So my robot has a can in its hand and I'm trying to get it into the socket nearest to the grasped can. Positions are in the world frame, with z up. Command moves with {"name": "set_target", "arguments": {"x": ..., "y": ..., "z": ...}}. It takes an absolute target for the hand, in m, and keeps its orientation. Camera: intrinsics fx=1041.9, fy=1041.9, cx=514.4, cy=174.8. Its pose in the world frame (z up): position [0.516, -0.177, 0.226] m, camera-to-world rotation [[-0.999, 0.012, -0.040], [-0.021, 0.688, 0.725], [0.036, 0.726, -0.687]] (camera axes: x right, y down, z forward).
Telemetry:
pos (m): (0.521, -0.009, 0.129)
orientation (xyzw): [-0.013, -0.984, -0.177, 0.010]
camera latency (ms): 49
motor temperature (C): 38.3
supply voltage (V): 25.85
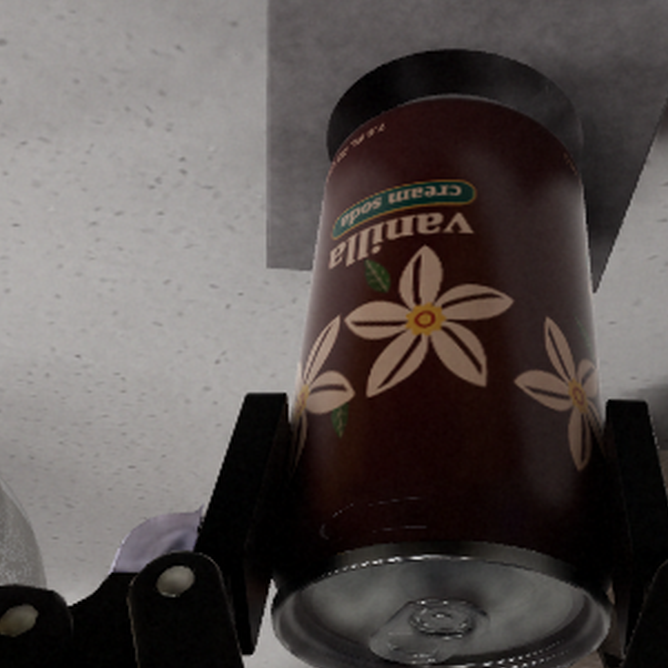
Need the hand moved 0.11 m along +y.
{"name": "set_target", "arguments": {"x": 0.521, "y": 0.101, "z": 0.129}}

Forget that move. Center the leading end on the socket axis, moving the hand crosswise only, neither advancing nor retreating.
{"name": "set_target", "arguments": {"x": 0.521, "y": -0.013, "z": 0.129}}
